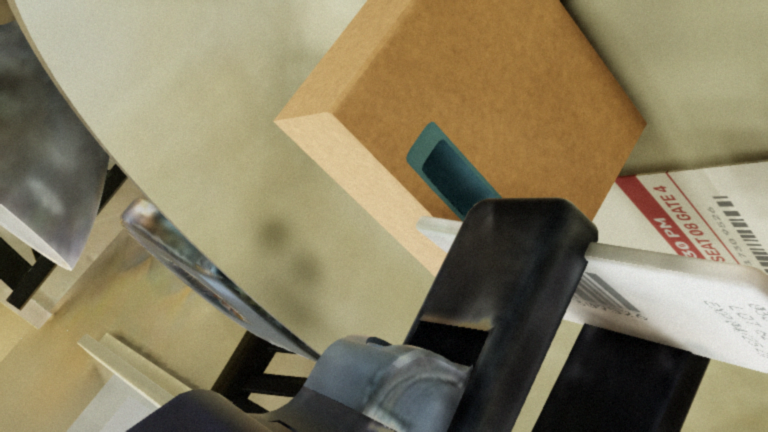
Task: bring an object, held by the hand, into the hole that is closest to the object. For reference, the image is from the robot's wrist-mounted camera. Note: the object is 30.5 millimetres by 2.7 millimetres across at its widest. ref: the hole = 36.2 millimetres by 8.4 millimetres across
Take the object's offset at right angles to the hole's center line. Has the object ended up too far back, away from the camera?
No

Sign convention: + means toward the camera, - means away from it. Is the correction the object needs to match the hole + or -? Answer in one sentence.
The correction is -.

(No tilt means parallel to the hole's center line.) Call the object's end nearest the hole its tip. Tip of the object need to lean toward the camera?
Yes

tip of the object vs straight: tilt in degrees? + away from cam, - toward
+1.8°

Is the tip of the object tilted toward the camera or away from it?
away

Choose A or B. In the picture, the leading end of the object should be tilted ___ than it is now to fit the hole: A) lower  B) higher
A

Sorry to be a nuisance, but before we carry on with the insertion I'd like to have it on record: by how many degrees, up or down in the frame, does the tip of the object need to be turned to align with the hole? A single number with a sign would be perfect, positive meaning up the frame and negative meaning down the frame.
-3.5°

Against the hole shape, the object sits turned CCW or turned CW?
CCW

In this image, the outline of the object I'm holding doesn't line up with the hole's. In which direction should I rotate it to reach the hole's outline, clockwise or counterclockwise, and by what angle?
Clockwise, 6.0°.

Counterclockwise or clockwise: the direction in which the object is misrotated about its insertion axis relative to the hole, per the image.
counterclockwise

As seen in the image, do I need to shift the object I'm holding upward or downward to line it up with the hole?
upward

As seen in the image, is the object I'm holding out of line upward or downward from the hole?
downward

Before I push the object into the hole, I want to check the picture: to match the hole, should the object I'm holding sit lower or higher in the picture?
higher
